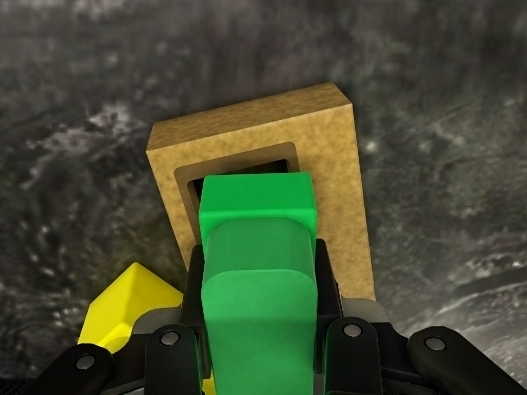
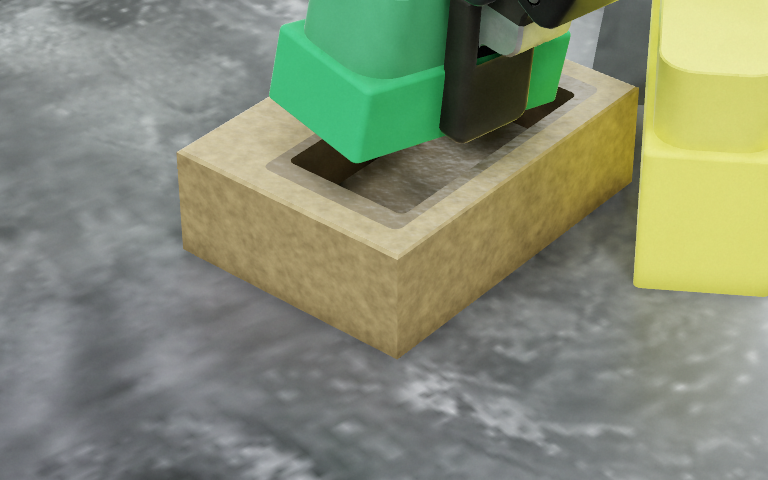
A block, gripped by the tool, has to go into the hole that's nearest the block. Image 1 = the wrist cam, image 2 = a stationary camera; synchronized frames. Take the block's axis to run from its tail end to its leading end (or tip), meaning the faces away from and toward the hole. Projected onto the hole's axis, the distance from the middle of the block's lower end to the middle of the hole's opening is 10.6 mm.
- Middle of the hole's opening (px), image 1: [258, 251]
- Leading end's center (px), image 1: [260, 253]
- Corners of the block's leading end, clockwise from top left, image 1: [203, 175], [311, 171], [306, 315], [221, 317]
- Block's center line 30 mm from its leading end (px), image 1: [261, 325]
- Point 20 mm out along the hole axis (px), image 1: [264, 286]
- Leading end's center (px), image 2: [414, 97]
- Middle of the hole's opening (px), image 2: [435, 126]
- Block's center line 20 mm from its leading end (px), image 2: [430, 22]
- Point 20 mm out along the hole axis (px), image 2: [436, 53]
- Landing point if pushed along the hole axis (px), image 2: [414, 136]
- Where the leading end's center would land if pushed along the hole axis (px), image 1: [257, 236]
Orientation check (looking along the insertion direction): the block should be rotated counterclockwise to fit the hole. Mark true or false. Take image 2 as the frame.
True
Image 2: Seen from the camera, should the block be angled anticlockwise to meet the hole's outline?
Yes
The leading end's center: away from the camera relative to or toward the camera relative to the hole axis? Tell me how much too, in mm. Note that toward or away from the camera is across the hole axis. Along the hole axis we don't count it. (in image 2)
Toward, 4 mm
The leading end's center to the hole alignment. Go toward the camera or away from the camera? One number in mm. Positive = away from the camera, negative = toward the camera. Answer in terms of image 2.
+4
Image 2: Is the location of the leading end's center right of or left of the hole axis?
Left
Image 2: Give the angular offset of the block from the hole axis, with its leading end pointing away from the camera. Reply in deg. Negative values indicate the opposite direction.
-1
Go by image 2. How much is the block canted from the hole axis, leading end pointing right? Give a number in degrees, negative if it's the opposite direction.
-10
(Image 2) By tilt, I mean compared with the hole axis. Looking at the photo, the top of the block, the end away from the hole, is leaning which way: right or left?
right
